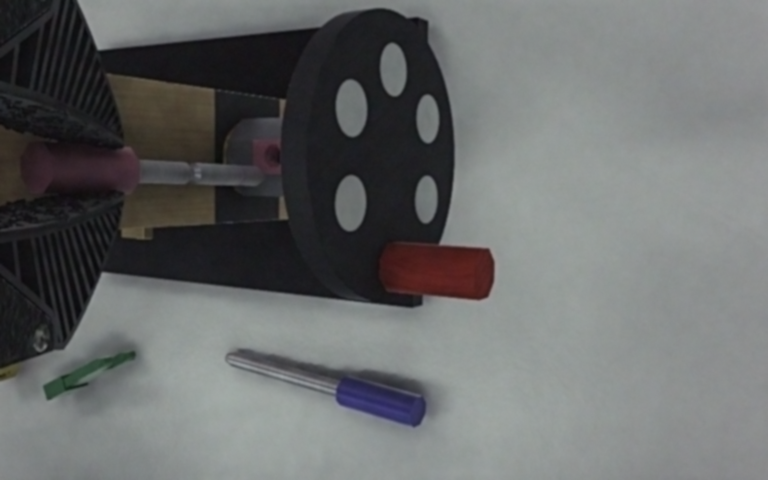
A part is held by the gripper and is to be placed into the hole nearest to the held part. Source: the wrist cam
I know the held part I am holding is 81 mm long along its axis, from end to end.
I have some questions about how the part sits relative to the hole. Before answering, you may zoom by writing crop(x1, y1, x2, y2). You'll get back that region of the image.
crop(160, 120, 290, 250)
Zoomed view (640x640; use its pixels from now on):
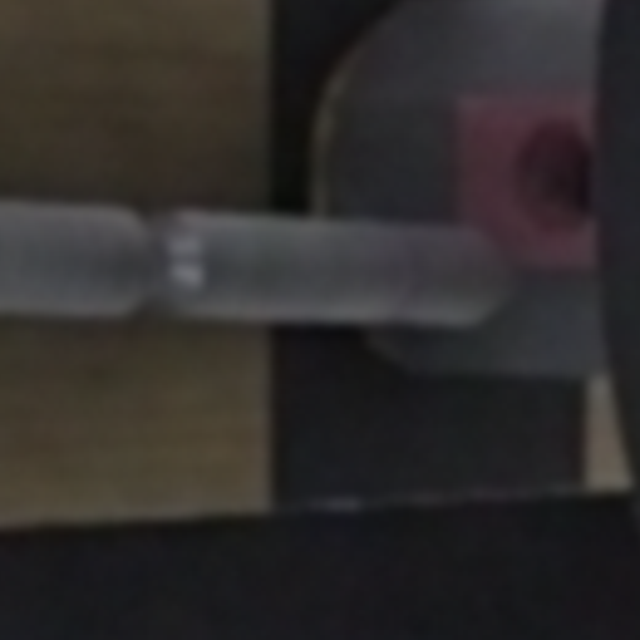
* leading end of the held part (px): x=502, y=277
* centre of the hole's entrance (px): x=555, y=181
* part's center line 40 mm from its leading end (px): x=42, y=259
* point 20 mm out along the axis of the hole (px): x=344, y=171
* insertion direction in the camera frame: [0.52, -0.06, 0.85]
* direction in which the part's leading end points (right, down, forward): [0.51, -0.04, 0.86]
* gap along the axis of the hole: 3.0 mm
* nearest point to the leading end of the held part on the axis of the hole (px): x=526, y=180
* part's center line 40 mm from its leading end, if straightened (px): x=37, y=271
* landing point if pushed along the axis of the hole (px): x=531, y=278
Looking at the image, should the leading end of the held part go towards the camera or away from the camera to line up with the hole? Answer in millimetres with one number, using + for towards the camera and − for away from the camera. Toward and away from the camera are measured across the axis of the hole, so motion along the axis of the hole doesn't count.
1.9
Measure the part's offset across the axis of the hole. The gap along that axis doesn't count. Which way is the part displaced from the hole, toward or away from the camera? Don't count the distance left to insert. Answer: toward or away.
away
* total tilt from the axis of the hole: 1.1°
